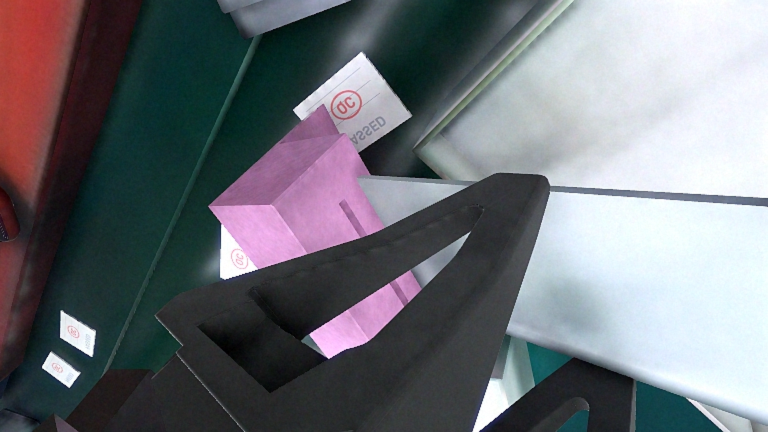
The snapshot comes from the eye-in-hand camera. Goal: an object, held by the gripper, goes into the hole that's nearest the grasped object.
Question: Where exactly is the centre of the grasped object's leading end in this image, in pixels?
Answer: x=398, y=246
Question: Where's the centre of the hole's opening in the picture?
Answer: x=384, y=268
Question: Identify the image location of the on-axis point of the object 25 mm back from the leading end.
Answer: x=449, y=257
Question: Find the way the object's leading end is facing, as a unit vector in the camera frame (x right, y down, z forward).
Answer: [-0.60, -0.10, 0.80]
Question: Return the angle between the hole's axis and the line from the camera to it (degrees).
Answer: 45
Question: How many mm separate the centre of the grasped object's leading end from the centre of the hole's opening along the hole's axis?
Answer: 6.0 mm
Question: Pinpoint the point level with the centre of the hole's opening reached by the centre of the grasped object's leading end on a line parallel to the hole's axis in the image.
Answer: x=386, y=245
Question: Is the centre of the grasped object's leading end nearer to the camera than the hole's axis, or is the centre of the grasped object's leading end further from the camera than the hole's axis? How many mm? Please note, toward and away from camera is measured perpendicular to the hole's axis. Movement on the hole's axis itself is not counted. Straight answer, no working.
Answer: 0.4 mm further
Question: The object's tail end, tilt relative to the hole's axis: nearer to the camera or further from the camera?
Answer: nearer
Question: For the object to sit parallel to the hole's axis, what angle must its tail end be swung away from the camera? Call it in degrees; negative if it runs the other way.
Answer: 7
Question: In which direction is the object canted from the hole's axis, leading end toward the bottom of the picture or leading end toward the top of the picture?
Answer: up
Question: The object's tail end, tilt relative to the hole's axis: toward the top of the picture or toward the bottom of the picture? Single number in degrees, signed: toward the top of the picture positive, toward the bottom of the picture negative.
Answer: -6
